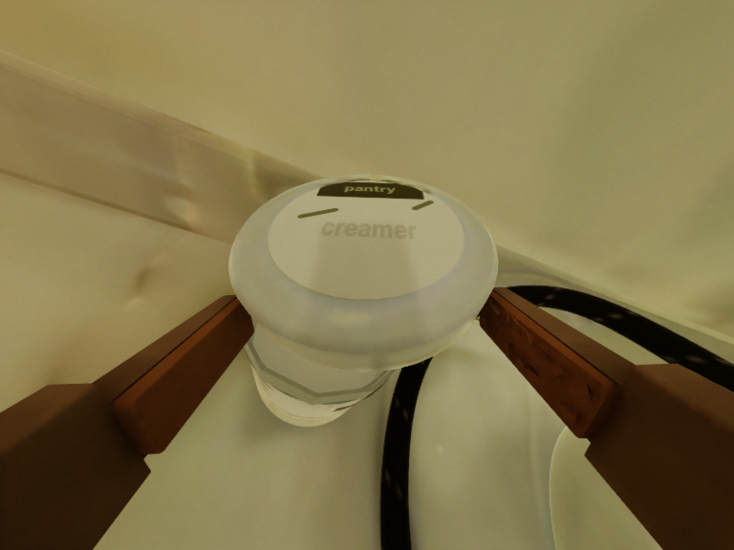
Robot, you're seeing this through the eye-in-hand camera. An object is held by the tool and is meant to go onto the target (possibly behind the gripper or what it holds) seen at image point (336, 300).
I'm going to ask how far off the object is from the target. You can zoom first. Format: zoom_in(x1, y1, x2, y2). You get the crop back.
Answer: zoom_in(160, 110, 530, 480)
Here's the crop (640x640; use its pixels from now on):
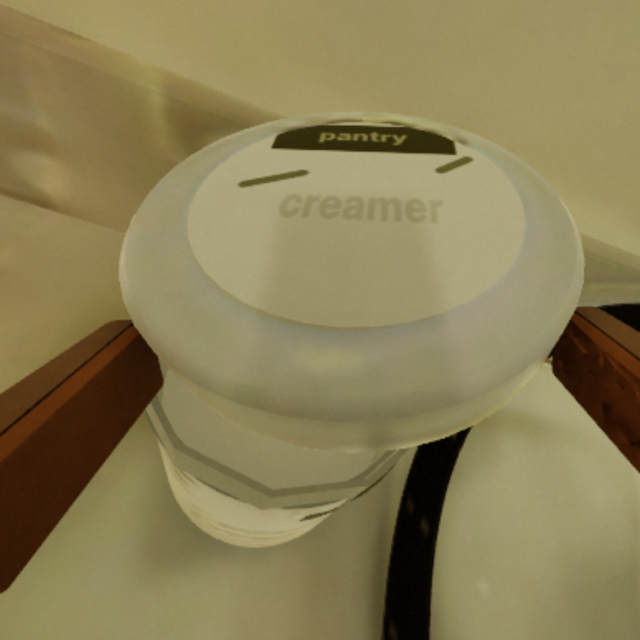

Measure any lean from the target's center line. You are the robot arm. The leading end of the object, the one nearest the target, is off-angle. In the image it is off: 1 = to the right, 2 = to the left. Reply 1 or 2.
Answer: 1

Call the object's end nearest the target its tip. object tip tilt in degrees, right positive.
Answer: 19

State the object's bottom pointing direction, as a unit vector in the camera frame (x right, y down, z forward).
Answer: [0.01, 0.67, 0.75]

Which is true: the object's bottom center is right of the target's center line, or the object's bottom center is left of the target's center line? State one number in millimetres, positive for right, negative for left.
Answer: +3.8

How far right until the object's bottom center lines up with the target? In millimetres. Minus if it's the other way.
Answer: -3.8

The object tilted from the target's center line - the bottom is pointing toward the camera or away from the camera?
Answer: away

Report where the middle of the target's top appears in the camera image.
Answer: (305, 329)

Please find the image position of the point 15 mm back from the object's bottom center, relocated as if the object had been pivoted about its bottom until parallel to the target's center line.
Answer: (379, 209)

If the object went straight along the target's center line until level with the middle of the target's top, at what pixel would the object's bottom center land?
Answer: (325, 319)

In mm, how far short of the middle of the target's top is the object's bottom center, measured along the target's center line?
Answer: 25.1 mm

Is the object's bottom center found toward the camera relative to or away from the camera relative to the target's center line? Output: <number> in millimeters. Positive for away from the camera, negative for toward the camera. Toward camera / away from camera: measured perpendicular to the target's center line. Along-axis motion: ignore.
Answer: +6.0

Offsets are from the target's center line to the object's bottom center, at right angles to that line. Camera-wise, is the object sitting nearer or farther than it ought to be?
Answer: farther

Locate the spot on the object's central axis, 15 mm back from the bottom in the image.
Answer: (354, 206)

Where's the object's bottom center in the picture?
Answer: (355, 258)
